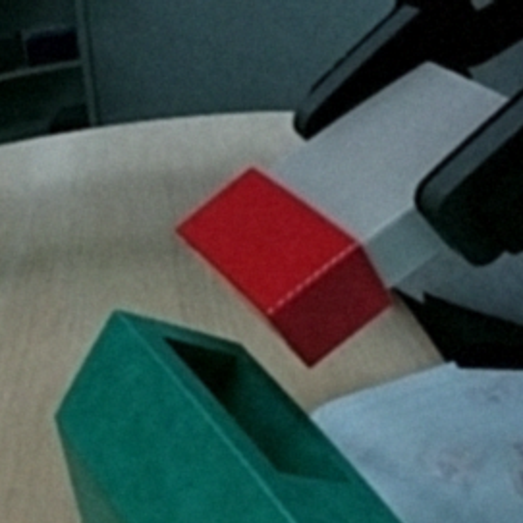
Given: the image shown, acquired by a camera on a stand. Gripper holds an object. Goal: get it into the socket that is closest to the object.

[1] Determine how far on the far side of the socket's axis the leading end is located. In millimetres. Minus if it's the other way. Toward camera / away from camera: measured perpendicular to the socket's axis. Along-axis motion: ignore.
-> 8

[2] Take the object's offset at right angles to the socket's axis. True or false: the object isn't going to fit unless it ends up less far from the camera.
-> True

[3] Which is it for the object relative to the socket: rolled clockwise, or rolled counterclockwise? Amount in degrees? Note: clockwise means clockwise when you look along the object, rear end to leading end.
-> clockwise, 5 degrees

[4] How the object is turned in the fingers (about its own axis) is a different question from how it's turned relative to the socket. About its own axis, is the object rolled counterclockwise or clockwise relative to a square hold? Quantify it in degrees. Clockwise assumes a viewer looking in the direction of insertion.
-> 0 degrees

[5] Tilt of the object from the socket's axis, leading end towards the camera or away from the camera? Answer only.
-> towards

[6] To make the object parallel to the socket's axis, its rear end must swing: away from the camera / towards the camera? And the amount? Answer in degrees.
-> towards, 15 degrees
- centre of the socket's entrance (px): (256, 406)
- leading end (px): (239, 295)
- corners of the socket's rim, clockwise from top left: (160, 335), (238, 356), (353, 484), (278, 472)
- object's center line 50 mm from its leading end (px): (437, 146)
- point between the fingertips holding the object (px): (401, 167)
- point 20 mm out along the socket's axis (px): (317, 324)
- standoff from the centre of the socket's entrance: 15 mm
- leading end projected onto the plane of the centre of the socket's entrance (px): (198, 354)
